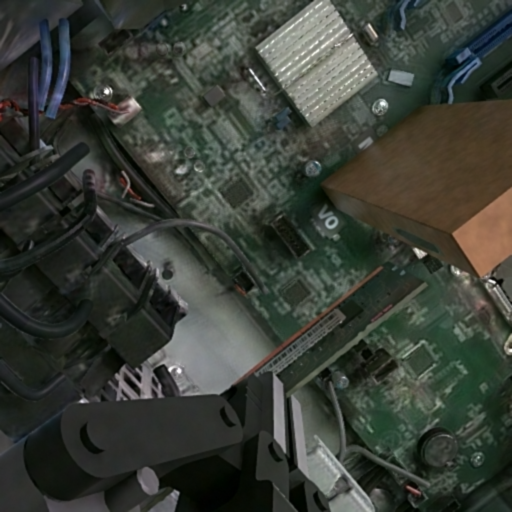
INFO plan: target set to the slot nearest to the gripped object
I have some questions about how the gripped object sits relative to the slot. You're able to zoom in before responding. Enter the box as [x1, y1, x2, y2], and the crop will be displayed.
[180, 120, 470, 410]
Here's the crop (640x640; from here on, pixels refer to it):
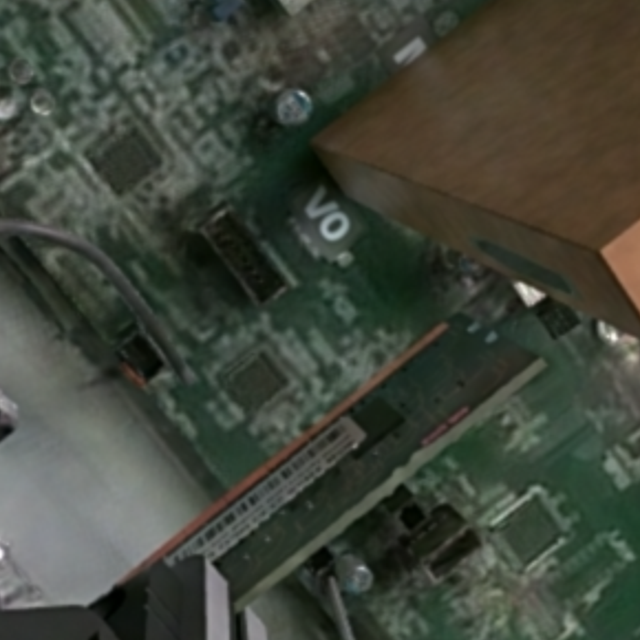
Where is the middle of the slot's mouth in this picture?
(519, 264)
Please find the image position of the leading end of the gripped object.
(499, 335)
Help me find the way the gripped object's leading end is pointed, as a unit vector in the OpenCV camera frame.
[0.78, -0.63, -0.01]
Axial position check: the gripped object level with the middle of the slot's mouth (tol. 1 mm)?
No
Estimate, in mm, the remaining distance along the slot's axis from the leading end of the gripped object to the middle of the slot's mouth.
8.7 mm
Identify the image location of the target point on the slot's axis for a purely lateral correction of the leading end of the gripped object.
(472, 300)
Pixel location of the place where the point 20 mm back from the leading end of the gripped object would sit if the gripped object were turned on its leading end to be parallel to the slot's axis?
(392, 418)
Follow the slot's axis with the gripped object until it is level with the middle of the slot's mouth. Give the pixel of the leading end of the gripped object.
(545, 299)
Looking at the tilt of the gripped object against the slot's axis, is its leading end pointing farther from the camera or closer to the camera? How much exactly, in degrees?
0 degrees
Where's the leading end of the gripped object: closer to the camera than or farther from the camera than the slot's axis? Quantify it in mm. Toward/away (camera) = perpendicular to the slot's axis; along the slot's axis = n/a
1.9 mm farther
